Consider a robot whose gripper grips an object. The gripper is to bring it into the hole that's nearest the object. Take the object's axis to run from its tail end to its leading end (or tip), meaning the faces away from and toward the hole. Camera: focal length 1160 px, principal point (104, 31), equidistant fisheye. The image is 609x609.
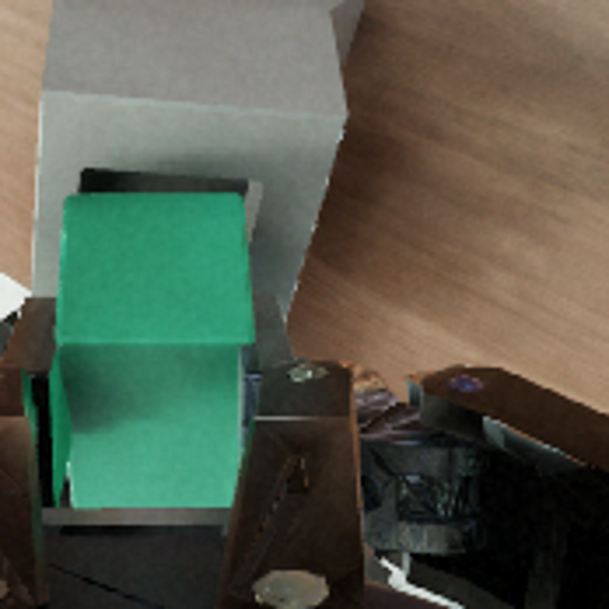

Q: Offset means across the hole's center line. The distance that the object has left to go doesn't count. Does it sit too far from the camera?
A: No.
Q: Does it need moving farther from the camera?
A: Yes.
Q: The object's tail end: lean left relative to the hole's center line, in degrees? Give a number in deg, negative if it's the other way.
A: -1
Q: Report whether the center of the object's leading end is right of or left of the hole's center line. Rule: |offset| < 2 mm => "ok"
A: ok
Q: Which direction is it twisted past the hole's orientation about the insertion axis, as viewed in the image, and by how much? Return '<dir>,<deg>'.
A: counterclockwise,6
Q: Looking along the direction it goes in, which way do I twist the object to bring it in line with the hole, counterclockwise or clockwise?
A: Twist it 6° clockwise.
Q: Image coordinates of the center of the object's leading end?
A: (153, 305)
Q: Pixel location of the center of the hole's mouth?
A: (152, 293)
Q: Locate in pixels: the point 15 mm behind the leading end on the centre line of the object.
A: (153, 377)
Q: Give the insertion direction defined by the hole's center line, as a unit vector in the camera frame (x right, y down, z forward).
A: [0.04, -0.62, 0.78]
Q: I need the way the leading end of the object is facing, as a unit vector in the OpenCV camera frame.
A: [0.03, -0.64, 0.77]
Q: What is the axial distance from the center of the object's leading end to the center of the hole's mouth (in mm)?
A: 4.2
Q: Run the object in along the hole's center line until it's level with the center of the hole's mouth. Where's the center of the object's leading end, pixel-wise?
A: (153, 287)
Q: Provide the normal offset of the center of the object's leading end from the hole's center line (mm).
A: 1.8
